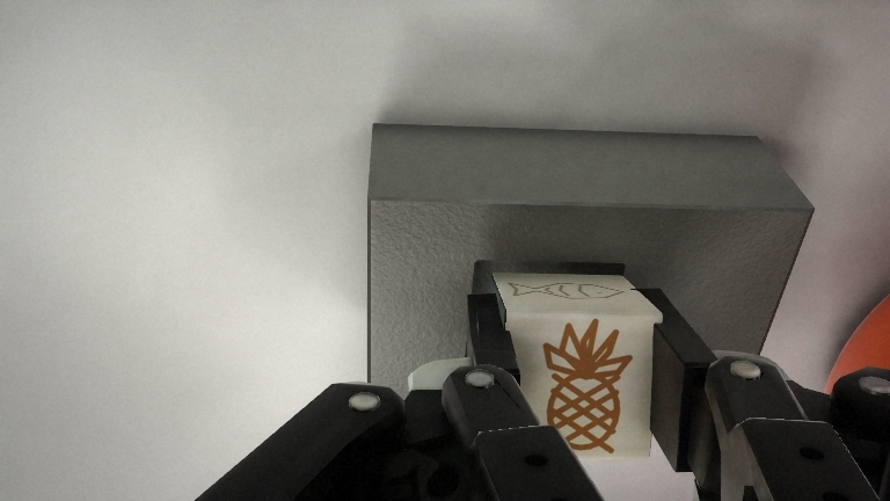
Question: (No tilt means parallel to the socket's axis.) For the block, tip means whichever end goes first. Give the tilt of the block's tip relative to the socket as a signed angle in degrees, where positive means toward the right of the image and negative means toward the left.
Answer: -5°
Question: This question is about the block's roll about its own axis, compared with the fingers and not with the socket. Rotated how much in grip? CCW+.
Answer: -2°
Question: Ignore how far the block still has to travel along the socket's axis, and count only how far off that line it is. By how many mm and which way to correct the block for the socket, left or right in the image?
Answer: 1.9 mm left
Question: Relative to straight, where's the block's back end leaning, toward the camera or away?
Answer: It's leaning toward the camera.
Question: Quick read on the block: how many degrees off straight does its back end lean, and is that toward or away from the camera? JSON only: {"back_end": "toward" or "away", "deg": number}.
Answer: {"back_end": "toward", "deg": 23}
